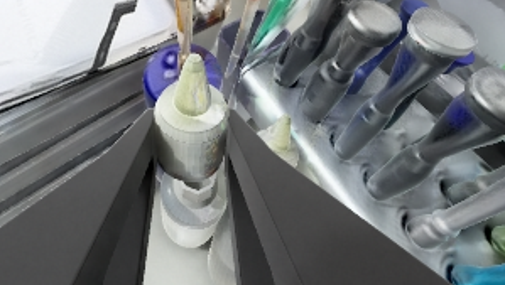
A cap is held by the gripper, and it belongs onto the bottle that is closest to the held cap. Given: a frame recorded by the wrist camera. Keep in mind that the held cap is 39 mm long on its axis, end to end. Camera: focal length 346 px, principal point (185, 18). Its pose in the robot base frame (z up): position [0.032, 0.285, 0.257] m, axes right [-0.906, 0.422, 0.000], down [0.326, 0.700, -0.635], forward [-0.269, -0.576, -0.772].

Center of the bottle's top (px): (196, 172)
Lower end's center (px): (189, 150)
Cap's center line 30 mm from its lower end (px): (191, 82)
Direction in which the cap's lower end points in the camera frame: [-0.01, 0.85, 0.53]
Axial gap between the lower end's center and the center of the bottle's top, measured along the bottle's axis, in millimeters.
Unclear at this size: roughly 42 to 60 mm. A closer look would help.
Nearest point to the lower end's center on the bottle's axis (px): (200, 129)
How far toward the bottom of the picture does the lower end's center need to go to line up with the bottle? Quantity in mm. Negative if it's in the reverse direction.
-7
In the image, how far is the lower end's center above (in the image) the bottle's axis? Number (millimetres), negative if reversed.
-7
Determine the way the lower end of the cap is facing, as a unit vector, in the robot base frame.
[0.15, 0.28, -0.95]
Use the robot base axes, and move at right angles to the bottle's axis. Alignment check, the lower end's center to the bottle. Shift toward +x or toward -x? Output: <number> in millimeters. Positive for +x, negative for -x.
-7
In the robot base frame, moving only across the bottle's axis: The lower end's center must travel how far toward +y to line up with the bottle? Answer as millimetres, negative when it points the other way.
-5
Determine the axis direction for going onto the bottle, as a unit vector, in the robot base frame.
[0.00, 0.00, -1.00]
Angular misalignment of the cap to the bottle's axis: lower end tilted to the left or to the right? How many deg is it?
Left, 1 deg
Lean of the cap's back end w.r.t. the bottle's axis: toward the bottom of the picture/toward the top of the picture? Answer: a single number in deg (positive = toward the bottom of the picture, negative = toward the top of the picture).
-19
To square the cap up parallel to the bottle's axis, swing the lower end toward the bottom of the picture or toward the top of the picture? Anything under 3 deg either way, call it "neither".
Up
